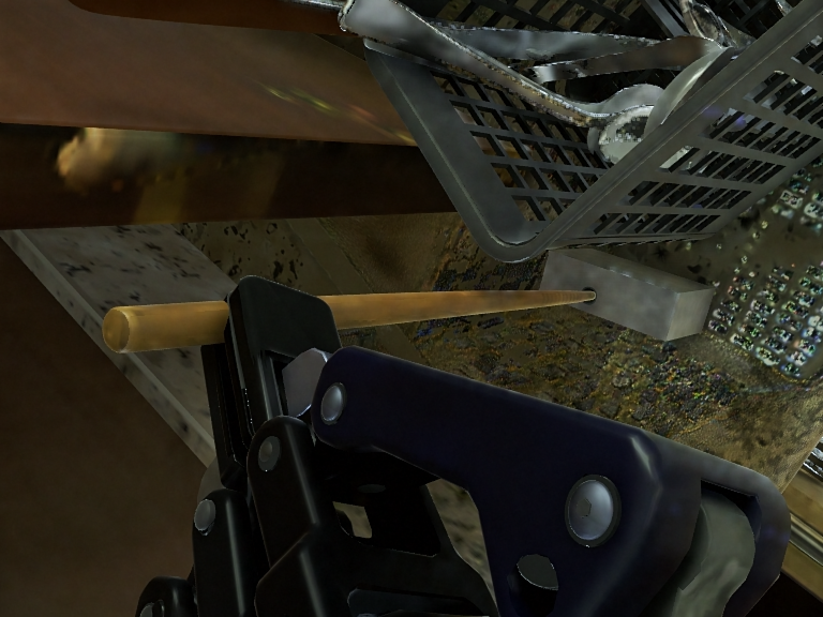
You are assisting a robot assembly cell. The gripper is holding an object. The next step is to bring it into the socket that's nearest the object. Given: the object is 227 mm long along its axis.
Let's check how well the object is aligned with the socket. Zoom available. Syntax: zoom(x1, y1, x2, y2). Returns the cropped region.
zoom(530, 250, 640, 360)
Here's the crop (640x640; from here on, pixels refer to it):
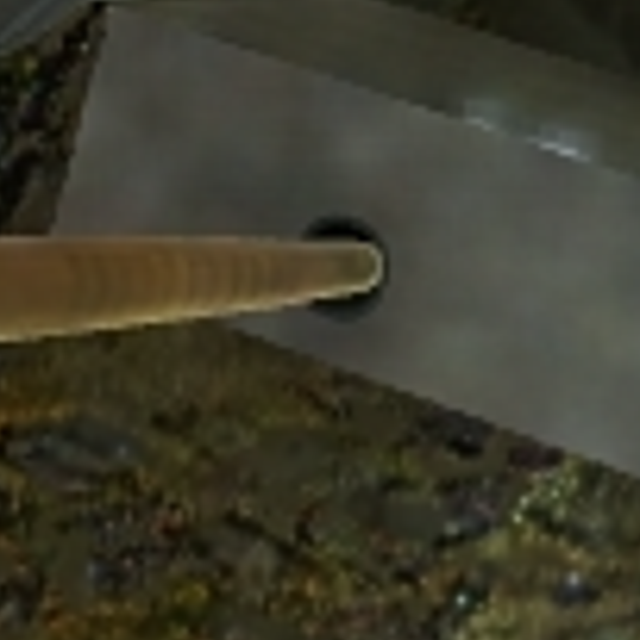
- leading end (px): (360, 265)
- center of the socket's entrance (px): (340, 268)
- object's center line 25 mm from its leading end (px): (219, 276)
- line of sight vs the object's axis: 20°
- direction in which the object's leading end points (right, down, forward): [0.53, -0.04, 0.84]
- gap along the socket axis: 1.2 mm
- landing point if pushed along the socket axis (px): (368, 264)
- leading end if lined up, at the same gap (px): (332, 269)
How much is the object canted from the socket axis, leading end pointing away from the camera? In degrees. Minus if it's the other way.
6
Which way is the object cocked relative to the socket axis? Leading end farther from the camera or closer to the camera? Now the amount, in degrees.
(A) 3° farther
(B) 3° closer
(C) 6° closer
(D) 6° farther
D
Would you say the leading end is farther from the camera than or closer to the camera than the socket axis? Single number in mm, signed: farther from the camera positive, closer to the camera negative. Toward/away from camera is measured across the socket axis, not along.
-2.1
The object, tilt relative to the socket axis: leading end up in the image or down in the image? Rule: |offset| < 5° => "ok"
ok
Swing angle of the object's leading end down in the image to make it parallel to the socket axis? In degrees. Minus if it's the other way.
-1
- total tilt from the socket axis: 6°
